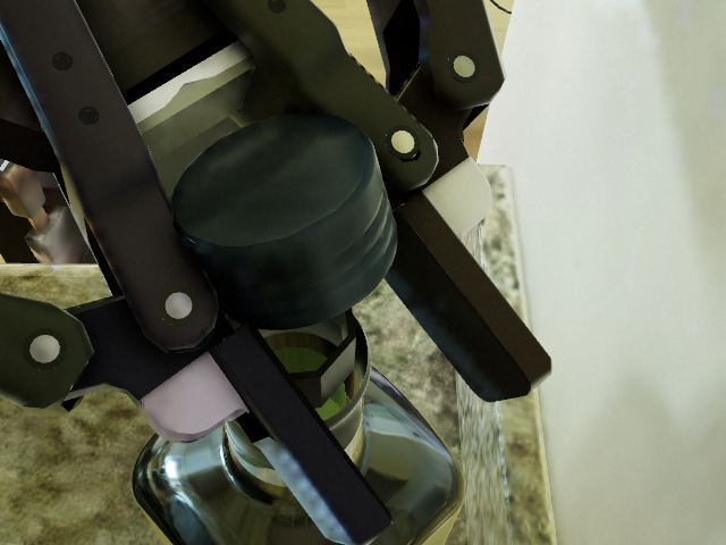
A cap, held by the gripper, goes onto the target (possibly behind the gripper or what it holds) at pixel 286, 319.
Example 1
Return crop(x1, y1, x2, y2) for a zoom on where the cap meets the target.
crop(180, 100, 540, 460)
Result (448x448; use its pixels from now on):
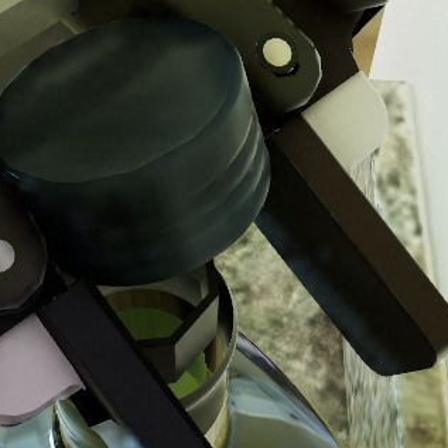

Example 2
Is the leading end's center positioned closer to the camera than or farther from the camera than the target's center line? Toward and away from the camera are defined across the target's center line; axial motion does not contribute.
closer

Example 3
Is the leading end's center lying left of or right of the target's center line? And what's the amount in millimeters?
3.5 mm right

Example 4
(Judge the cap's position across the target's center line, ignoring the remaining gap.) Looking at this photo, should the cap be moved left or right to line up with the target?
It should be moved left.

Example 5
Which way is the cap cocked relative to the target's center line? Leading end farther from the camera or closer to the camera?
closer

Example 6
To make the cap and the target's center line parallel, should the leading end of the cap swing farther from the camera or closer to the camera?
farther

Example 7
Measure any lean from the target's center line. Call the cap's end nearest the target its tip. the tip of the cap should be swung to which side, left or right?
left

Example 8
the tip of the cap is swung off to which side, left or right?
right
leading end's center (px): (151, 193)
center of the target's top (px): (131, 273)
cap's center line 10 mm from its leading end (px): (128, 137)
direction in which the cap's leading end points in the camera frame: [0.24, 0.69, 0.68]
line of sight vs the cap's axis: 49°

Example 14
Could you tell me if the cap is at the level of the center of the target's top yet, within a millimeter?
no
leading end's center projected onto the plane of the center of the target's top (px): (155, 276)
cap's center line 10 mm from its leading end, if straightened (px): (149, 149)
